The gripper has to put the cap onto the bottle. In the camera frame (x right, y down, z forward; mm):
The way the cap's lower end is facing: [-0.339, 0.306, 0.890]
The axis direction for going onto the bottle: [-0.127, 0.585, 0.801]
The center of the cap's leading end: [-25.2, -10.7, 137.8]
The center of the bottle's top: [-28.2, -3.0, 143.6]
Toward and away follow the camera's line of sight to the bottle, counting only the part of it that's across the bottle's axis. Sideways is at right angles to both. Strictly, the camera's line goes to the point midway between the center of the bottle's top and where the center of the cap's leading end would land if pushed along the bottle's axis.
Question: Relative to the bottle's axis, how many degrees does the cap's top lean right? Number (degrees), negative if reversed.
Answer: +10.4
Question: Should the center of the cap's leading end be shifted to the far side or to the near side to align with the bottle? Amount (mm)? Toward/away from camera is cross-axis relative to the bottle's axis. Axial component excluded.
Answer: 2.6 mm to the near side
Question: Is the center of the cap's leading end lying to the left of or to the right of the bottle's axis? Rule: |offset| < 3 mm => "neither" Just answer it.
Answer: neither
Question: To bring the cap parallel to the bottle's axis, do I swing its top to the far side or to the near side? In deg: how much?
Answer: 18.1° to the far side
